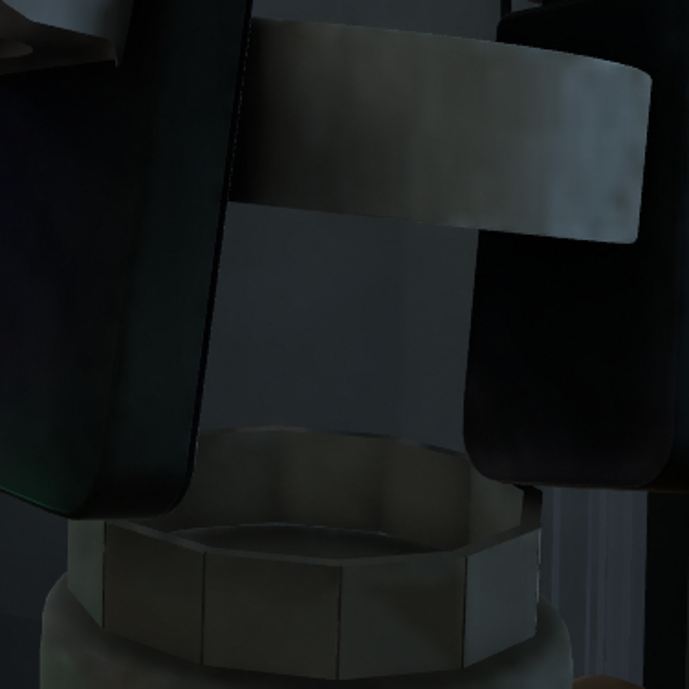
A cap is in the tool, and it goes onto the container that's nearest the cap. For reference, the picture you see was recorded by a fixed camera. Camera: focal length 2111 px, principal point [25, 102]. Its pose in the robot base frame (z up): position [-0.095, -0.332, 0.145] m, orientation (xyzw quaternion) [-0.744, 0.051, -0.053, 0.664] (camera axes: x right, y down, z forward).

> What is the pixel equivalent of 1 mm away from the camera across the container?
3.8
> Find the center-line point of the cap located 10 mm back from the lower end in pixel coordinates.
[349, 72]
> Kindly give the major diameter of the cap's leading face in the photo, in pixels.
591
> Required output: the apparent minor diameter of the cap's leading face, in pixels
9
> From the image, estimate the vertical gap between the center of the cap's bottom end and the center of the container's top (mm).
22.7
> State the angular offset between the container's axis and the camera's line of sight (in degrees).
73
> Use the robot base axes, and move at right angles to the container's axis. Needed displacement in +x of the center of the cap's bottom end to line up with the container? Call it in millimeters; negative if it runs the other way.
0.5
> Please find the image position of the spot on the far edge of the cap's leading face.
[330, 208]
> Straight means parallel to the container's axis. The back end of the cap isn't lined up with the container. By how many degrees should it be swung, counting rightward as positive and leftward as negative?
-4°
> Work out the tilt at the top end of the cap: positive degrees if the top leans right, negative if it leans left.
+4°
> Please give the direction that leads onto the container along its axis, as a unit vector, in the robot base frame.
[0.00, 0.00, -1.00]
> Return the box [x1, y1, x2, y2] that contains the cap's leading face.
[47, 179, 634, 244]
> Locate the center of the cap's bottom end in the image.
[335, 211]
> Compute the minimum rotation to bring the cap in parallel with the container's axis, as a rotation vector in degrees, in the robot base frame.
[7, -7, 0]
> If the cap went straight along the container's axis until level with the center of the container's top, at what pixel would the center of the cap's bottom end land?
[326, 518]
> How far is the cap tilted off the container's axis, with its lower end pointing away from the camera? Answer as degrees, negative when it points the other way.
-9
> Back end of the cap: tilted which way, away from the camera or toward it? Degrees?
Away from the camera, 9°
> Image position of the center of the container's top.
[304, 487]
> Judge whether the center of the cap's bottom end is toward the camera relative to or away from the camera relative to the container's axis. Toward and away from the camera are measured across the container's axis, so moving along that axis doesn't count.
toward
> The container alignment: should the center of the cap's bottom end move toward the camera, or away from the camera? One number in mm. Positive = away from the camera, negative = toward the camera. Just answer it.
7.4
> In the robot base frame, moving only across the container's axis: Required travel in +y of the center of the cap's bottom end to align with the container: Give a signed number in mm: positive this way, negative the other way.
7.5
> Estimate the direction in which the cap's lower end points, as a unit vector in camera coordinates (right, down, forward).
[-0.11, 0.99, -0.03]
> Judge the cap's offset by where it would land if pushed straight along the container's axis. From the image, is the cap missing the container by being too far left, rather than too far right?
No
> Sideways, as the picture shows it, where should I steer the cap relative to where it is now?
Further left
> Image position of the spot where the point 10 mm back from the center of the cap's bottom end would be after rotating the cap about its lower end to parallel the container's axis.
[339, 72]
